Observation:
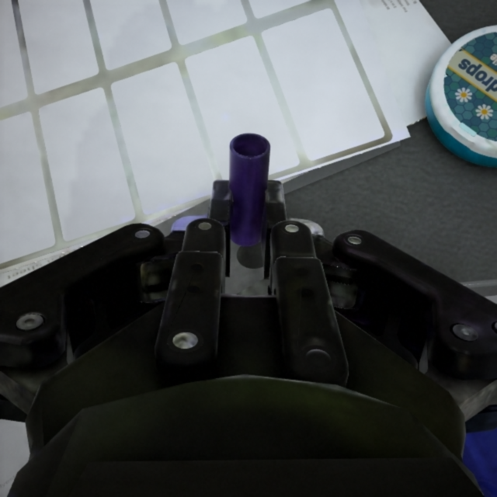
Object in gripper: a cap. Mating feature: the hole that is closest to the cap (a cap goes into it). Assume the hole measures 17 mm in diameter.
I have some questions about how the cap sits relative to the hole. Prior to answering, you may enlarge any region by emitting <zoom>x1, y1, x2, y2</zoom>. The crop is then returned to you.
<zoom>80, 140, 320, 380</zoom>
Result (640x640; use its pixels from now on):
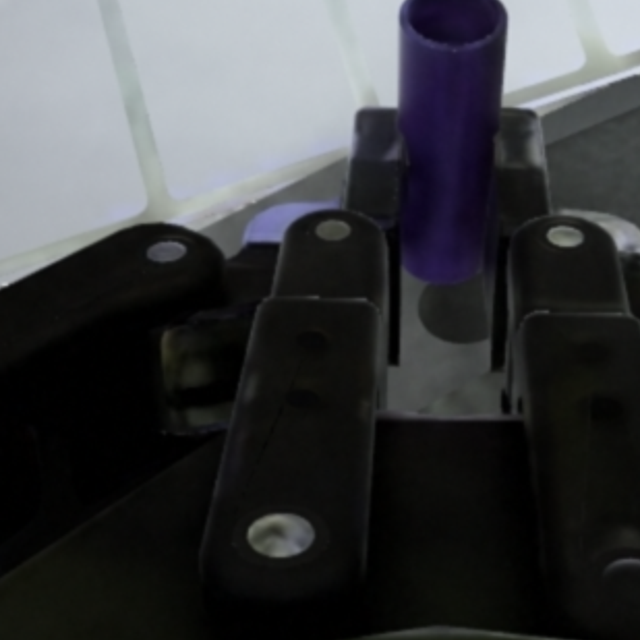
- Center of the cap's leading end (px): (442, 250)
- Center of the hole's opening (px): (467, 303)
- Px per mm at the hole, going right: 6.0
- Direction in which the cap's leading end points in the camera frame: [-0.03, 0.64, 0.76]
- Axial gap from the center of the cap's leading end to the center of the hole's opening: 18 mm
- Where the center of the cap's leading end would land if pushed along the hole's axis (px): (458, 322)
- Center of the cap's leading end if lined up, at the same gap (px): (453, 230)

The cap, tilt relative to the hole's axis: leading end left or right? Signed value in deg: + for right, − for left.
-10

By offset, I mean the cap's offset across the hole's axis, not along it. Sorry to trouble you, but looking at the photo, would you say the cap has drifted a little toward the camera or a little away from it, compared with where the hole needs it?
toward
